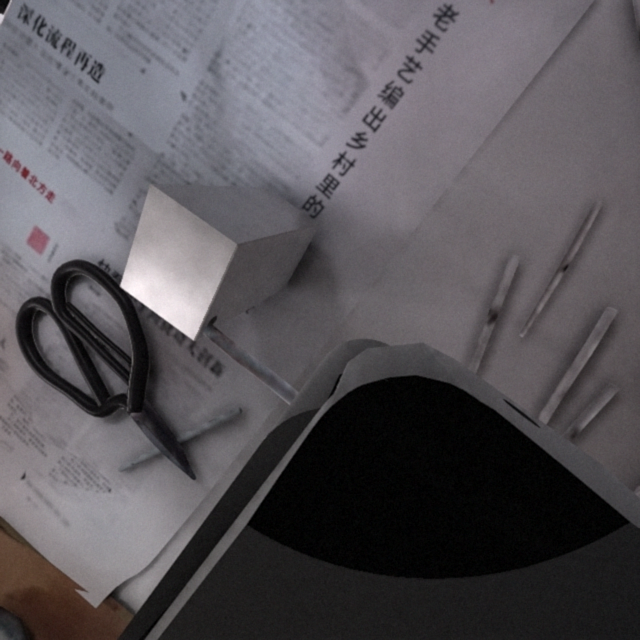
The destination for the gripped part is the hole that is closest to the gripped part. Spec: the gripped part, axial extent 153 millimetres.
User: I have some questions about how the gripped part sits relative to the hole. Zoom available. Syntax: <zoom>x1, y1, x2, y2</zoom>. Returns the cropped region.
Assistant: <zoom>170, 270, 280, 380</zoom>
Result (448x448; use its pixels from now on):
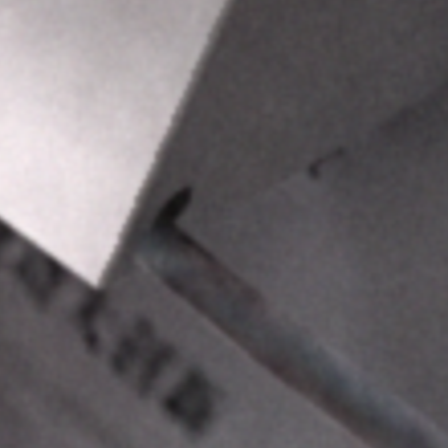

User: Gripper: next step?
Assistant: Tilt the gripped part's tail end 3 deg away from the camera, pivoting on its leading end. Shift the gripped part 3 mm up in the image and 3 mm away from the camera. Then slide it straight in.
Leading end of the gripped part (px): (153, 241)
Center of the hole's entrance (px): (171, 211)
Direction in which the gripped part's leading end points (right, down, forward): [-0.80, -0.59, 0.13]
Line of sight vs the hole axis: 72 deg
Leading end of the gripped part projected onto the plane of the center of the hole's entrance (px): (142, 233)
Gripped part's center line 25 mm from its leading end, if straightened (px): (377, 404)
